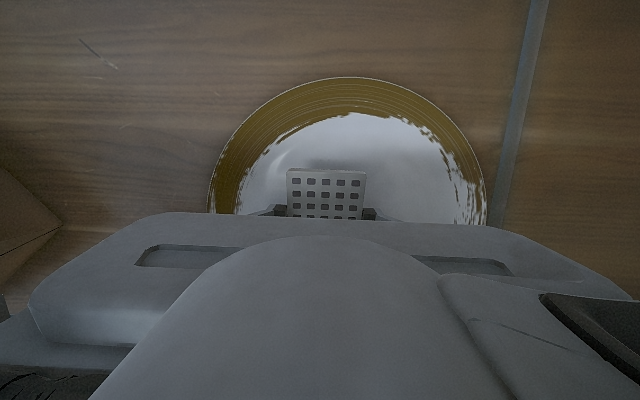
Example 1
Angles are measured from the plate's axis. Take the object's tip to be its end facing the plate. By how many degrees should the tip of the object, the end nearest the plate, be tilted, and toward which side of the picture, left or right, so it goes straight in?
3° to the left
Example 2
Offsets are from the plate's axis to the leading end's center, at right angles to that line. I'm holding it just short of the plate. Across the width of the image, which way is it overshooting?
To the left.
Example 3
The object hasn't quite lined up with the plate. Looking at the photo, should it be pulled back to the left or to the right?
It should be pulled back to the right.
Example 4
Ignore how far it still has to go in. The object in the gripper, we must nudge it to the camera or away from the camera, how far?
Away from the camera, 22.1 mm.
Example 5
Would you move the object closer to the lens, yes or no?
No
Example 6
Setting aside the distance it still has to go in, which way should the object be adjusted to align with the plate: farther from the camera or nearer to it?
Farther
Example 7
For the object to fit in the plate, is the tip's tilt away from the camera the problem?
No
